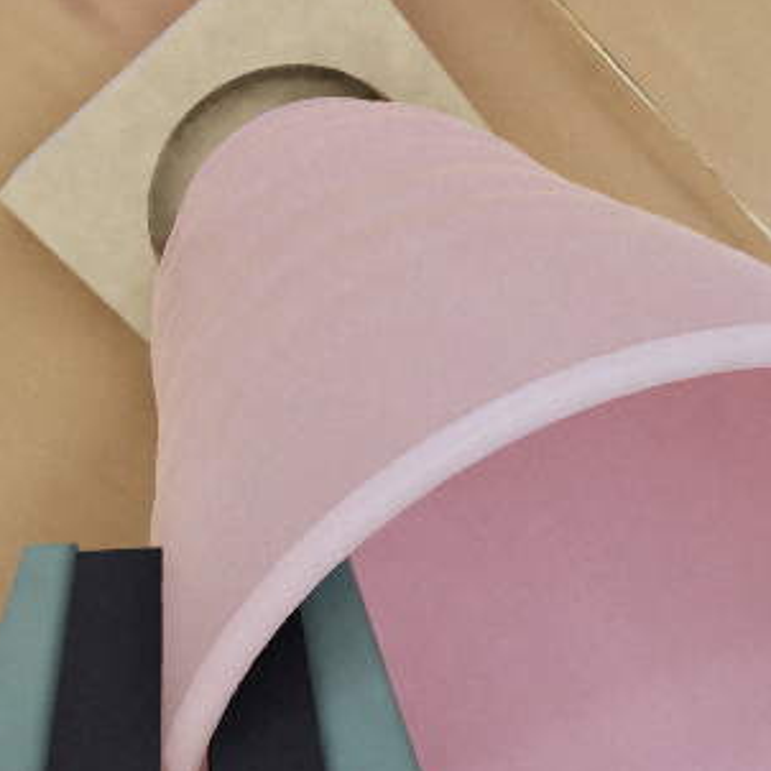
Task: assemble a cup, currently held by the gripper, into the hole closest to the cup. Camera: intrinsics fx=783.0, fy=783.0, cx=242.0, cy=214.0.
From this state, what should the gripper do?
Swing the cup's rear end 4° left and 5° toward the top of the picture, pivoting on its leading end. Move the cup 2.3 mm left and 1.9 mm toward the top of the picture. Then slide it straight in.
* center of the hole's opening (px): (293, 211)
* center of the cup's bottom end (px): (320, 243)
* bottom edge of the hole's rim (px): (291, 345)
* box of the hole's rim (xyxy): [147, 64, 434, 345]
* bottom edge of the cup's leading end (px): (313, 372)
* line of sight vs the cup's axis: 28°
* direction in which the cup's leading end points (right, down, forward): [-0.19, -0.35, 0.92]
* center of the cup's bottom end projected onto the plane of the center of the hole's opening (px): (304, 219)
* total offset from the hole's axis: 3.0 mm
